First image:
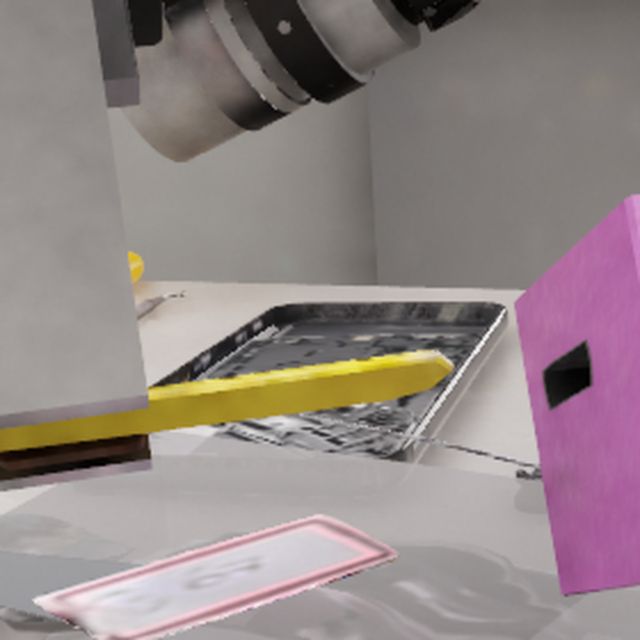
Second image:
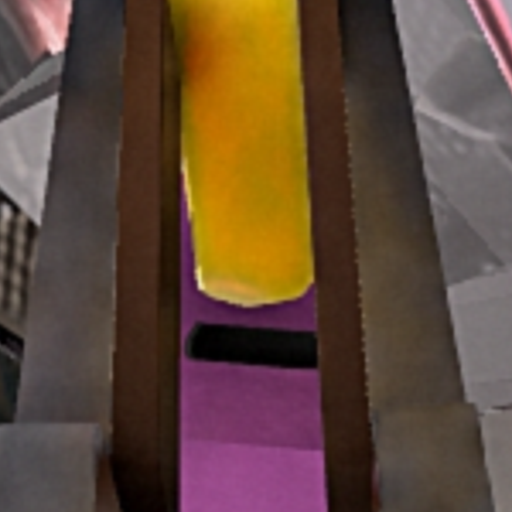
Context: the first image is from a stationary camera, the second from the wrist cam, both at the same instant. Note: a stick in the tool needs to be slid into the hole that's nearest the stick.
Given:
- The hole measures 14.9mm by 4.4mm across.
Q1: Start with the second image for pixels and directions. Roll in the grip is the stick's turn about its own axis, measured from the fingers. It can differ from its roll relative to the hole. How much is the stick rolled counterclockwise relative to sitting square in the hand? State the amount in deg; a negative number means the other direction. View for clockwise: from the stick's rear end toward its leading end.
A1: -1.7
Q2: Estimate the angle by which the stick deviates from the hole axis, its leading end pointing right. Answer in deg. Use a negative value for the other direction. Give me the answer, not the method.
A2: -0.7
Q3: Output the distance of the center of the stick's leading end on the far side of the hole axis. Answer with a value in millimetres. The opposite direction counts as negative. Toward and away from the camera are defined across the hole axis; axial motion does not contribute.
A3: -2.3
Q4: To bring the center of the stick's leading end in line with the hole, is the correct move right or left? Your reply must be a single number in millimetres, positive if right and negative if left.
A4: -0.4
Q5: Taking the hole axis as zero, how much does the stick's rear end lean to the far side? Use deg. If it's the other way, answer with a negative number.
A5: 0.7
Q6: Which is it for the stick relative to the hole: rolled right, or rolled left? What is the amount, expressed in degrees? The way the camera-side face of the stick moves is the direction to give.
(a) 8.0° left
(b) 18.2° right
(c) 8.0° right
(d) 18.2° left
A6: c
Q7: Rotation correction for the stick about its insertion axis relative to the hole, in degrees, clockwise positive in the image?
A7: +8.0
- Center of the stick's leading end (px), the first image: [451, 369]
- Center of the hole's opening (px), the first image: [566, 376]
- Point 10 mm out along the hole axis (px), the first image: [475, 385]
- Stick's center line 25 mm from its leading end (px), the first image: [214, 397]
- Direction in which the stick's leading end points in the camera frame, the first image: [0.98, -0.11, 0.17]
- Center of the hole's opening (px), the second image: [262, 347]
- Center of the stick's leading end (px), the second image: [260, 303]
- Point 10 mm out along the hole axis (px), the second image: [255, 295]
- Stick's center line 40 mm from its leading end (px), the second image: [229, 30]
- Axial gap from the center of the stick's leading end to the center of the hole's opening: 12.0 mm
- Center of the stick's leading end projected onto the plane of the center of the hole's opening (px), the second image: [269, 365]
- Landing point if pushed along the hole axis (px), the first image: [560, 358]
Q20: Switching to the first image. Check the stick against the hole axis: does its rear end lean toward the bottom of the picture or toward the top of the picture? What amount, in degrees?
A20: Down, 0.9°
